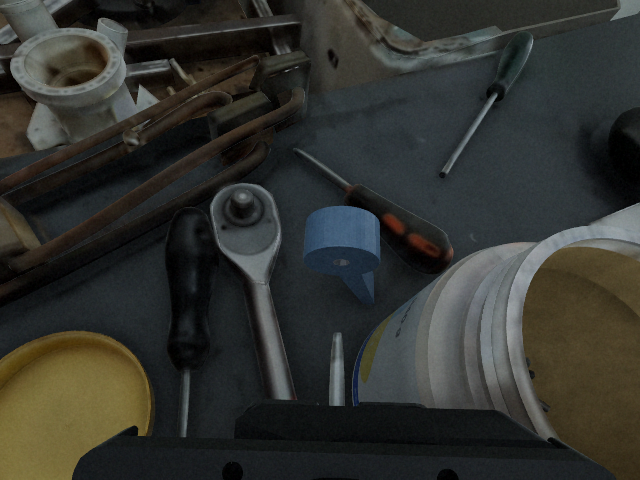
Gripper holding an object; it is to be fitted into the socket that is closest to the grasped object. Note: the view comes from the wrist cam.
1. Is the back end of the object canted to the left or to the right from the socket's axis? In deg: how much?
right, 1.1°
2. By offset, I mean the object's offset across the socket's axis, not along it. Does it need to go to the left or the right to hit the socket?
right
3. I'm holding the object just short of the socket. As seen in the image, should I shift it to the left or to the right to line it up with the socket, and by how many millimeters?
To the right, 0.8 mm
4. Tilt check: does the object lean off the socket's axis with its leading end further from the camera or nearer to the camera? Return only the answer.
nearer
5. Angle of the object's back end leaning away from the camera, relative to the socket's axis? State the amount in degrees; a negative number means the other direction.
+9.2
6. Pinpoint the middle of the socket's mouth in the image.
(341, 262)
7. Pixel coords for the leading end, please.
(337, 332)
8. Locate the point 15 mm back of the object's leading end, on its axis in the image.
(337, 365)
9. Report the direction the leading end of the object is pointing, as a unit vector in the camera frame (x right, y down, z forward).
[0.03, -0.96, 0.29]
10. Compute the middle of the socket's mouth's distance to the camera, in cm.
18.5 cm
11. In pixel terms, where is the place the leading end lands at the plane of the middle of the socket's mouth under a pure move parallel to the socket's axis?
(339, 263)
